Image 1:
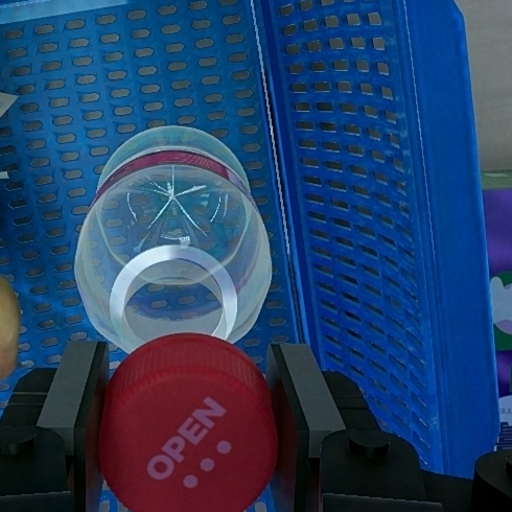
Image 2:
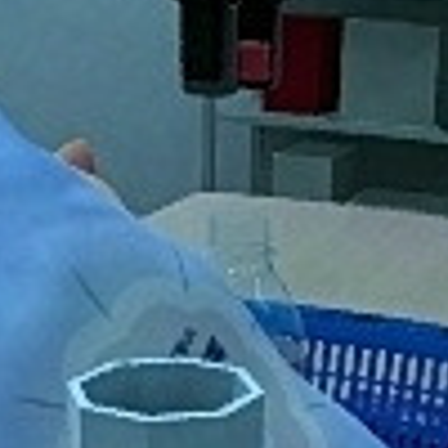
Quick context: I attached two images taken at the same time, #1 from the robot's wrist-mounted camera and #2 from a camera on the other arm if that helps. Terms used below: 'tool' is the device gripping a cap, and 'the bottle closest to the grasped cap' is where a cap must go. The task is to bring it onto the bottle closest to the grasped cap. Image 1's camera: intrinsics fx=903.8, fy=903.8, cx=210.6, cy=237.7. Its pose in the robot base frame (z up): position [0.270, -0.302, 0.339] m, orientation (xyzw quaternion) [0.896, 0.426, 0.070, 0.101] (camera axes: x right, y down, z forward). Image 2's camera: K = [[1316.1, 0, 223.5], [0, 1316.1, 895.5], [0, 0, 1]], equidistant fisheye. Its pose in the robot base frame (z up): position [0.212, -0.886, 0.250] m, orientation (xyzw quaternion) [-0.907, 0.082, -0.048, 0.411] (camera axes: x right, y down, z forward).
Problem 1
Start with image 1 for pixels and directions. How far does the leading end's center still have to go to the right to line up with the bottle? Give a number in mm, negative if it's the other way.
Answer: -2
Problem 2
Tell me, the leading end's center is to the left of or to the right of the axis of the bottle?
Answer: Right
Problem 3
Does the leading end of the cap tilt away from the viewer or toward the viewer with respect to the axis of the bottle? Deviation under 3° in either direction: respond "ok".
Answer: ok
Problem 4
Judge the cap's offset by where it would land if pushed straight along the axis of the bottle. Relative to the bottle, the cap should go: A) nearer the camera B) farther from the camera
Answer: B
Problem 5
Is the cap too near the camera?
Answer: Yes
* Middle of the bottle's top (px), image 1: [173, 307]
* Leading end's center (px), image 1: [187, 412]
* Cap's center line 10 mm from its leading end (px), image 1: [188, 438]
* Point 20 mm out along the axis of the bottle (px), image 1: [173, 335]
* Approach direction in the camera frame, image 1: [-0.04, -0.24, 0.97]
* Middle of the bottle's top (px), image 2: [238, 249]
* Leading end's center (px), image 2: [234, 78]
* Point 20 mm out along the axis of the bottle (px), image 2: [240, 204]
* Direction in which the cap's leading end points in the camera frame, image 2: [-0.01, 0.75, 0.66]
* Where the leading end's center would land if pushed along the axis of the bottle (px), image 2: [230, 247]
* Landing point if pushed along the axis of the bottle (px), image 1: [183, 286]
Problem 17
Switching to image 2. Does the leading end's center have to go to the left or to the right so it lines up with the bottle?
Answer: Right
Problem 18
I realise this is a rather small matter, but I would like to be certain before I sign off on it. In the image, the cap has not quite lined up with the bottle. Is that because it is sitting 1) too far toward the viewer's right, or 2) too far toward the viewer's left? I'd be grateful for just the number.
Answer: 2
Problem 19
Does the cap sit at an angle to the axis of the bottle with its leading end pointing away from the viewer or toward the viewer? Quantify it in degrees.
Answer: 0°
